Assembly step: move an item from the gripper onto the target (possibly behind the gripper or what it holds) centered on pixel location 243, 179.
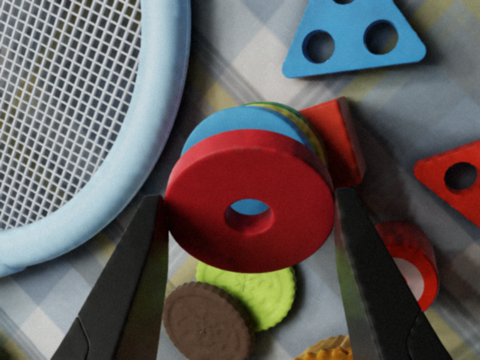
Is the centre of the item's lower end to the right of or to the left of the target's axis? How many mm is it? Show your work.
Leading end at (250, 197), target at (243, 179)
Gap along the axis ≈ 18.6 mm
Pushed straight on, it lands at (267, 183)
Its miss has a component of 23.8 px to the right
Scale that way ≈ 3.17 px/mm
Offset = 23.8 / 3.17 = 7.5 mm
So: 7.5 mm right
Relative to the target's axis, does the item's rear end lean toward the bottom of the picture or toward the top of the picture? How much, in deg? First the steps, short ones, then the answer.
Leading end at (250, 197)
10 mm back along its center line: (249, 223)
If it were straight, that would be at (238, 206)
The difference has a component of 17.3 px toward the bottom of the picture
At about 3.86 px/mm, that's 17.3 / 3.86 = 4.5 mm
Its rear end leans asin(4.5 / 10) = 27° that way, so its leading end points toward the top of the picture
So: 27 degrees down
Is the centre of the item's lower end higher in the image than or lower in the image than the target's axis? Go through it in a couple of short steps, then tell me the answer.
Leading end at (250, 197), target at (243, 179)
Gap along the axis ≈ 18.6 mm
Pushed straight on, it lands at (267, 183)
Its miss has a component of 2.4 px toward the bottom of the picture
Scale that way ≈ 3.21 px/mm
Offset = 2.4 / 3.21 = 0.7 mm
So: Lower
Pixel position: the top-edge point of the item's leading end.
(249, 127)
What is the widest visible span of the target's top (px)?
144
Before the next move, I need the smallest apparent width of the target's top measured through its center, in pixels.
134
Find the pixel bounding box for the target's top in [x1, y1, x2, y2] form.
[177, 106, 315, 247]
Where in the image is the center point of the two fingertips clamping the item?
(242, 200)
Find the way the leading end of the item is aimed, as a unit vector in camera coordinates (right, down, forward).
[0.04, -0.63, 0.78]
